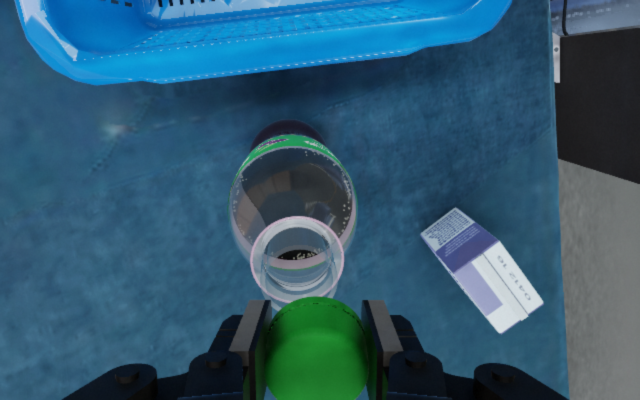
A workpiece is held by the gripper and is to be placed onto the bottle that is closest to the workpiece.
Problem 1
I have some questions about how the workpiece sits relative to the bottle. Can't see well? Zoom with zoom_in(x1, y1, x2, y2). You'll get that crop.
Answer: zoom_in(130, 120, 410, 400)
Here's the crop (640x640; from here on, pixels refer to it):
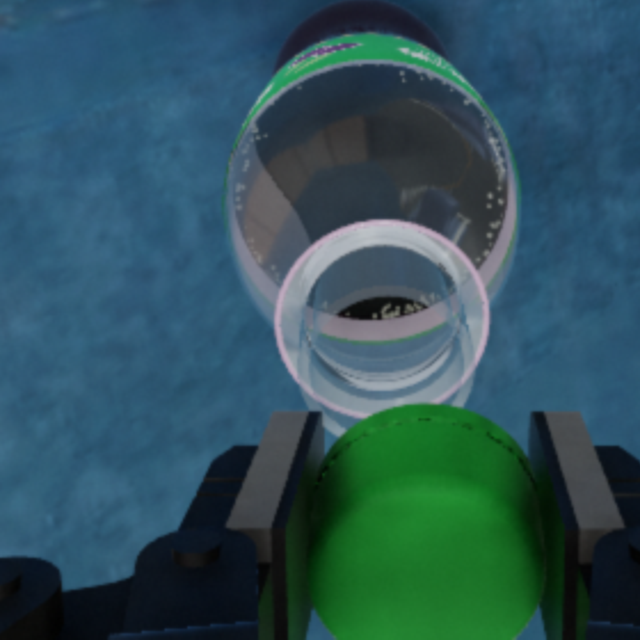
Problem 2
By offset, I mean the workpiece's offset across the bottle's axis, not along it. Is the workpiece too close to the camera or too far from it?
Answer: Too far
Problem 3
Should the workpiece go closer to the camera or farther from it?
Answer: Closer
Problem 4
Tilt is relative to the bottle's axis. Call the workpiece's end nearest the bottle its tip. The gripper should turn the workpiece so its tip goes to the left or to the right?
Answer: So the tip goes to the left.
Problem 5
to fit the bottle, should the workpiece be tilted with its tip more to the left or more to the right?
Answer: left
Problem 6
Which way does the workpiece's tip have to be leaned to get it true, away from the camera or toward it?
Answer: Away
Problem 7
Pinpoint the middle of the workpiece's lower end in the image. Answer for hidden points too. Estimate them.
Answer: (425, 499)
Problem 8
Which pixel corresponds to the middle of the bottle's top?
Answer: (386, 369)
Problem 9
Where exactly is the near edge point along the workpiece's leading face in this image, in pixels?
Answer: (415, 402)
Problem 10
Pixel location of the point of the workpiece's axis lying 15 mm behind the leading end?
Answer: (425, 574)
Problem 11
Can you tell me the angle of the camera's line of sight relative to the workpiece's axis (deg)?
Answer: 36.4°
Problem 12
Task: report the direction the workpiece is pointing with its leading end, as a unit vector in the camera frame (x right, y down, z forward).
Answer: [-0.01, -0.34, 0.94]
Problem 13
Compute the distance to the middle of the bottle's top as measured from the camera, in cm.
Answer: 15.3 cm
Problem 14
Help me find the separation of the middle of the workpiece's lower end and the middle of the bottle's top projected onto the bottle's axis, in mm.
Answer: 7.9 mm
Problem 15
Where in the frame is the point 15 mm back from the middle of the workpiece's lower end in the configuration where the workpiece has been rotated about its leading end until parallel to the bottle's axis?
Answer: (434, 565)
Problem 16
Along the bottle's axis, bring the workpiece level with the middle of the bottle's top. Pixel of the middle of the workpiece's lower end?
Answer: (421, 469)
